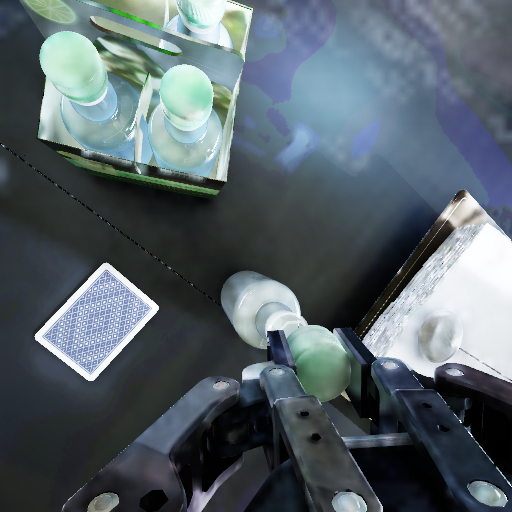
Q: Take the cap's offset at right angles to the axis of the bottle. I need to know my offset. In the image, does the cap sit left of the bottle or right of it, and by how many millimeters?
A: Left of it, 2.7 mm
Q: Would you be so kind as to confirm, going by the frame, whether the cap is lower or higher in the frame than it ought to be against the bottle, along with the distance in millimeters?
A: Higher, 3.0 mm
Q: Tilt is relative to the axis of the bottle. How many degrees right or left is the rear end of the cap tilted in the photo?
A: 7° left.
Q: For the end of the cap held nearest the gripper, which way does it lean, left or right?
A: left
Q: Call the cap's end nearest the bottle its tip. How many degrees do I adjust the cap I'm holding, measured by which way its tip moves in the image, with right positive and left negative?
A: -7°
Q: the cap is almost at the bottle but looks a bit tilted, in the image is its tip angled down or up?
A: its tip is angled up.
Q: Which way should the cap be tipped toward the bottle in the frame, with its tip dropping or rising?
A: dropping
